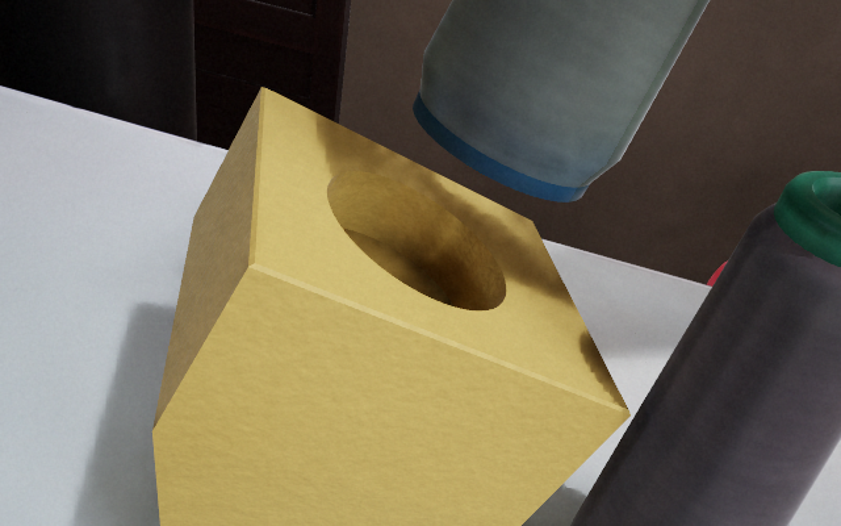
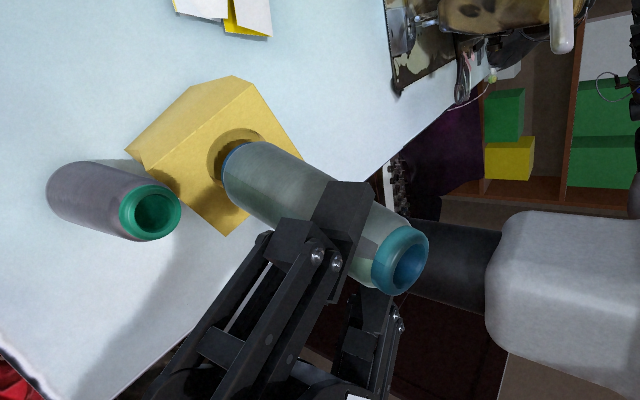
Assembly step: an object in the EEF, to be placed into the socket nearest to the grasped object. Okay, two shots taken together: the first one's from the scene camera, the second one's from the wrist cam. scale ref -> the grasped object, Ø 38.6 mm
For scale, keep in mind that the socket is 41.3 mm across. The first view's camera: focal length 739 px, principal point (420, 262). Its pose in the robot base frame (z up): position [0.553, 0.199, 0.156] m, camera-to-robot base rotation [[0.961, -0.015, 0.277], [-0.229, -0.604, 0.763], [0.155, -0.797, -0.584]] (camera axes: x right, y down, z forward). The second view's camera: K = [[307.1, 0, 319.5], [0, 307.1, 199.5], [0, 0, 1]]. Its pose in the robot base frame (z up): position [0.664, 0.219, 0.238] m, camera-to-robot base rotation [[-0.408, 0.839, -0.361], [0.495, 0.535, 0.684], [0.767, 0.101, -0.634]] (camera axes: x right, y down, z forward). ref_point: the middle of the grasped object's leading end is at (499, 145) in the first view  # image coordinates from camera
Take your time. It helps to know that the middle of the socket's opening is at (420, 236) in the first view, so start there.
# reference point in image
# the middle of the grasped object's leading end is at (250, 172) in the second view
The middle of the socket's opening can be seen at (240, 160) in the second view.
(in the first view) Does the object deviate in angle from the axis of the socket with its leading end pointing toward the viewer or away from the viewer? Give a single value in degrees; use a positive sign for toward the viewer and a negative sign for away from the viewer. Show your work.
If it were straight, the object would be seen about 76° from end-on
It's seen about 72° from end-on
Its back end leans 76 - 72 = 4° toward the viewer, so its leading end points away from the viewer
Answer: -4
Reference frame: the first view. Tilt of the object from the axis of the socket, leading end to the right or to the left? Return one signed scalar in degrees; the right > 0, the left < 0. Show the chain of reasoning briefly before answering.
Leading end at (499, 145)
20 mm back along its center line: (556, 44)
If it were straight, that would be at (567, 50)
The difference has a component of 13.3 px to the left
At about 5.97 px/mm, that's 13.3 / 5.97 = 2.2 mm
Its back end leans asin(2.2 / 20) = 6° that way, so its leading end points to the right
Answer: +6
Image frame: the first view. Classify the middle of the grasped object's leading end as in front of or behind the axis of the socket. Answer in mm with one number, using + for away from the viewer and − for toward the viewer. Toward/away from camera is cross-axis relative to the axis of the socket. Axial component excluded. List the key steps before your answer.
The first view: leading end at (499, 145), socket at (420, 236)
The second view: leading end at (250, 172), socket at (240, 160)
Let g be the gap along the axis, d the offset away from the first view's camera, and s the offset to the right in the first view
s ≈ 2.4 mm
In the first view it looks 21.6 mm out along the axis: 0.92 g + 0.4 d = 21.6
In the second view it looks 8.4 mm out along the axis: 0.47 g + 0.76 d - 0.45 s = 8.4
Solving: g = 24.7 mm, d = -2.8 mm
Answer: -2.8
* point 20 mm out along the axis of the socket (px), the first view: (476, 155)
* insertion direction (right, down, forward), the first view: [-0.53, 0.74, 0.42]
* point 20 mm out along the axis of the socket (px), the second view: (252, 172)
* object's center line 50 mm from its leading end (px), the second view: (302, 203)
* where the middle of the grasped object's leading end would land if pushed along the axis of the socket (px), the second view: (235, 157)
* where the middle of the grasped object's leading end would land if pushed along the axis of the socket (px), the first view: (426, 248)
